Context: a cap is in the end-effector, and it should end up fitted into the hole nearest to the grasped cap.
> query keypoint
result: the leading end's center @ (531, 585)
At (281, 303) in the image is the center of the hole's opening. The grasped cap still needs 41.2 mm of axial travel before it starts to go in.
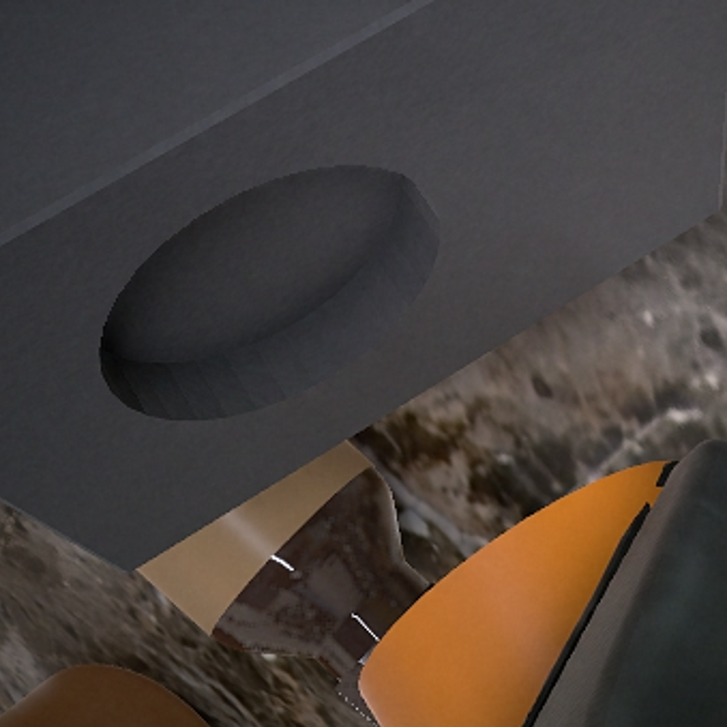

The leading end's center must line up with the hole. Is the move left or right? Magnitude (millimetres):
5.3 mm left

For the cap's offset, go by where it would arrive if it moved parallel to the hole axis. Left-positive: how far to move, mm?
5.3 mm

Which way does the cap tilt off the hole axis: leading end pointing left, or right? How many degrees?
1 degree left

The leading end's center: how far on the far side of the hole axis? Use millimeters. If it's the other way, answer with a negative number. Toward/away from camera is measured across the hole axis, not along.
-8.5

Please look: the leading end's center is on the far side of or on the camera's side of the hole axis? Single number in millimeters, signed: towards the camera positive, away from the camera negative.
8.5
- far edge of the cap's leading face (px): (551, 624)
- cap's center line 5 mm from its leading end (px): (564, 633)
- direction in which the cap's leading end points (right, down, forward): [-0.56, -0.77, 0.31]
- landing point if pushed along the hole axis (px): (300, 234)
